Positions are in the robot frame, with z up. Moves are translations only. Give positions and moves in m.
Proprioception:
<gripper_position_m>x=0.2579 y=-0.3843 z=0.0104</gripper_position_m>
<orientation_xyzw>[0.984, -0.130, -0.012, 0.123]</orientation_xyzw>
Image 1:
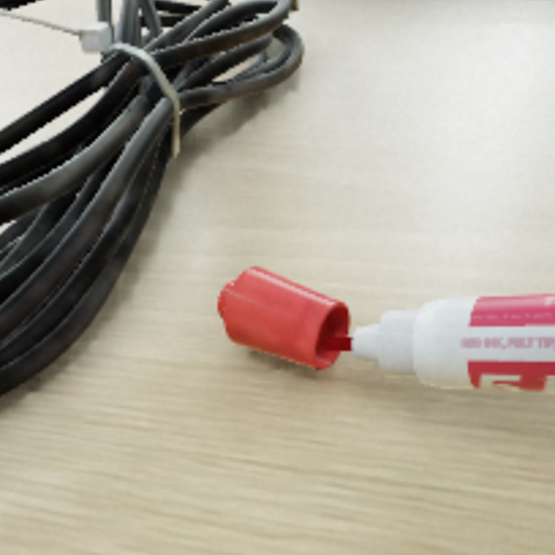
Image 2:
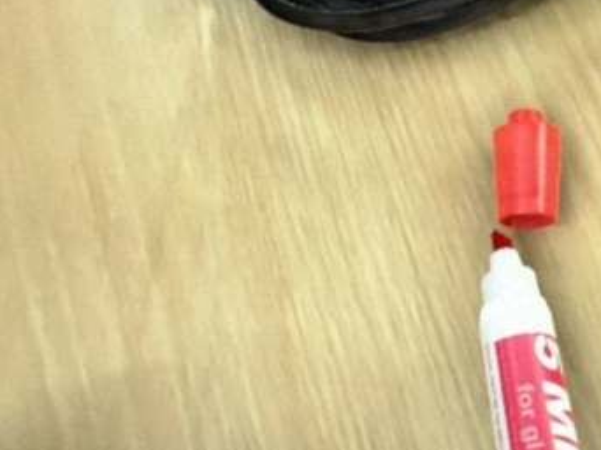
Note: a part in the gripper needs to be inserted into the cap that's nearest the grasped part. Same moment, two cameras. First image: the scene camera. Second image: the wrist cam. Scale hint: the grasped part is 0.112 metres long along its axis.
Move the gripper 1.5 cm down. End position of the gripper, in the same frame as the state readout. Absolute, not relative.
x=0.2579 y=-0.3843 z=-0.0046
